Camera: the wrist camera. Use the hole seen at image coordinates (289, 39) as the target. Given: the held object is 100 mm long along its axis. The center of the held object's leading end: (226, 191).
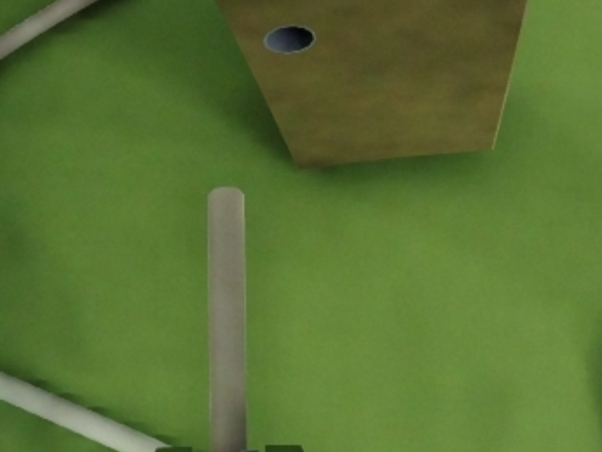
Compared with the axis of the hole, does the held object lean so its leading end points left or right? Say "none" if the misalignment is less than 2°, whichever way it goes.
Right

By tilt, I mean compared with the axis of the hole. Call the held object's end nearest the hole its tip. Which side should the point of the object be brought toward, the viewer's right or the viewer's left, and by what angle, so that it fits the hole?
The viewer's left, 5.0°

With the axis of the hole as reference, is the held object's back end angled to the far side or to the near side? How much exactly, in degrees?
Far side, 3.0°

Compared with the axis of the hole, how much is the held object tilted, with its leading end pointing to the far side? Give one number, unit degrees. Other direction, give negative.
-3.0

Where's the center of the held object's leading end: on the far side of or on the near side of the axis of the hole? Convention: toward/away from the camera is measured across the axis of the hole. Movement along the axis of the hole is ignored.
Far side

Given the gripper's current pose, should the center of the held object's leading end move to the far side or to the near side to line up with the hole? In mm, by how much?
Near side, 4 mm
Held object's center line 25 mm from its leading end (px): (228, 400)
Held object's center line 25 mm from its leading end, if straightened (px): (246, 398)
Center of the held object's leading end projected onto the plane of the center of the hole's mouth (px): (213, 65)
